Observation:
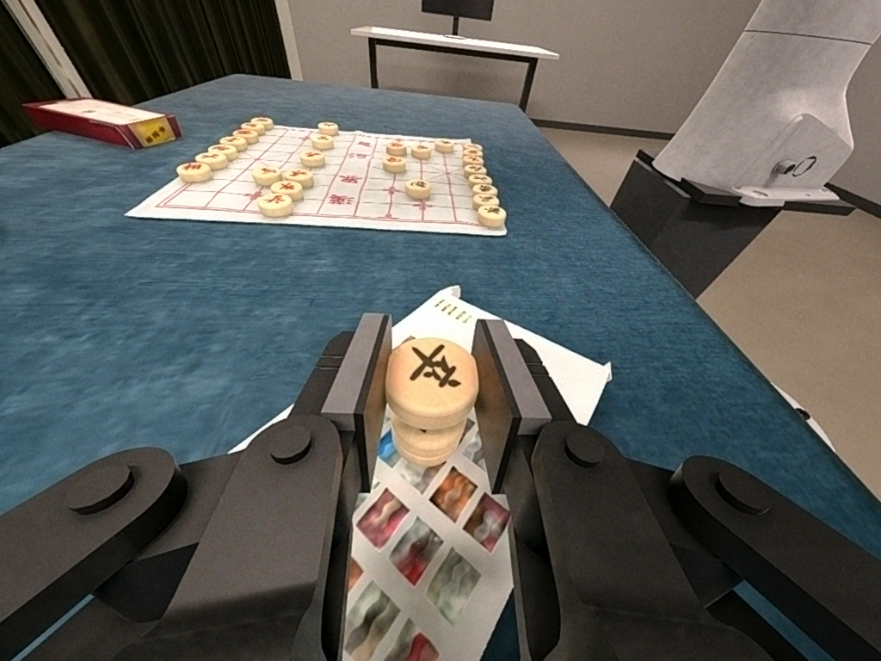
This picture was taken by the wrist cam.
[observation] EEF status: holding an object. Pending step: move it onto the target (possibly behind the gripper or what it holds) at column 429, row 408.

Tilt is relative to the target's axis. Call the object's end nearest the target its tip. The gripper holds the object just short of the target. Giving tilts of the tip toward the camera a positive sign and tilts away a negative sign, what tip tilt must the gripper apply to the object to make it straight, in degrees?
-3.5°
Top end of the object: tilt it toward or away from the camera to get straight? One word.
toward
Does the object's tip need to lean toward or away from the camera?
It needs to lean away from the camera.
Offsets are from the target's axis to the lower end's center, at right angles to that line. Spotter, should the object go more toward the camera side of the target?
No
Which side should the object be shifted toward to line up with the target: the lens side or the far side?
the far side
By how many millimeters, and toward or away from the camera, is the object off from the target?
3 mm toward the camera.
